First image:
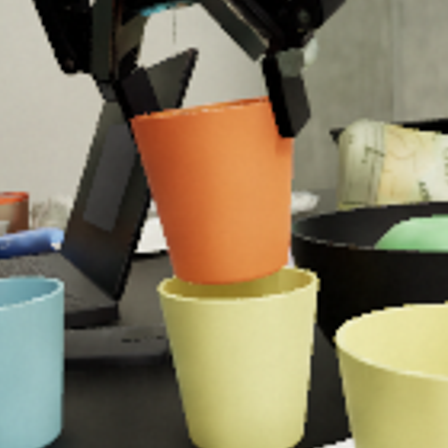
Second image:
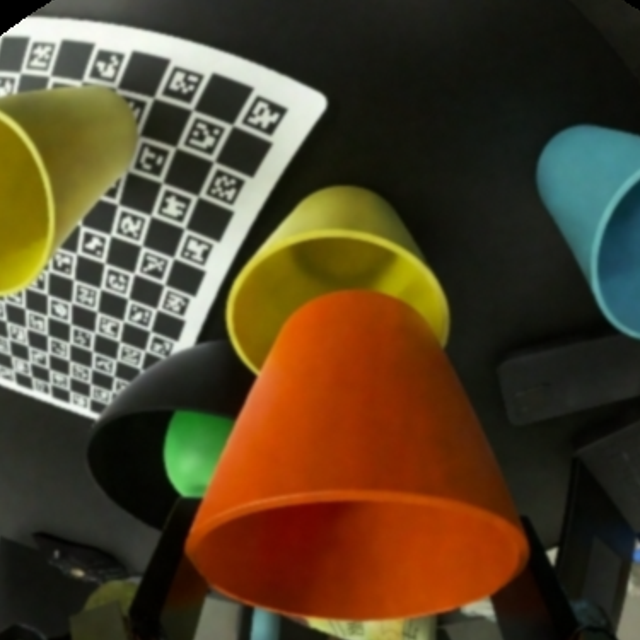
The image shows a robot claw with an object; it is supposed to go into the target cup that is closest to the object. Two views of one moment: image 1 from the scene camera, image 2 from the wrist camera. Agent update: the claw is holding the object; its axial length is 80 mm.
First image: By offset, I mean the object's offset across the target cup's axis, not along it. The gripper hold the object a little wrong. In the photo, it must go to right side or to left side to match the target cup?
Right side

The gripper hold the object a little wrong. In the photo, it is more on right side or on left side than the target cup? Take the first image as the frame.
Left side

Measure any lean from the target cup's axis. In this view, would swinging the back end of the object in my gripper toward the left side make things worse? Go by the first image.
Yes

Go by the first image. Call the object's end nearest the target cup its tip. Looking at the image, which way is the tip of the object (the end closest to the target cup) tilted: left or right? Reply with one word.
right

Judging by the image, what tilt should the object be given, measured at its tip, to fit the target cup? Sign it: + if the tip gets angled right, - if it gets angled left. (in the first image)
-3°

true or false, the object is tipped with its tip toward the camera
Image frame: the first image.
false

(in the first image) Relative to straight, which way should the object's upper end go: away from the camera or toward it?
Its upper end should go away from the camera.

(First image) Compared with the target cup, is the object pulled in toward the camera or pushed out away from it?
Pushed out

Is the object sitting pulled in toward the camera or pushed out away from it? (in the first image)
Pushed out away from the camera, 11.2 mm.

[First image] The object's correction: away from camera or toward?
Toward the camera.
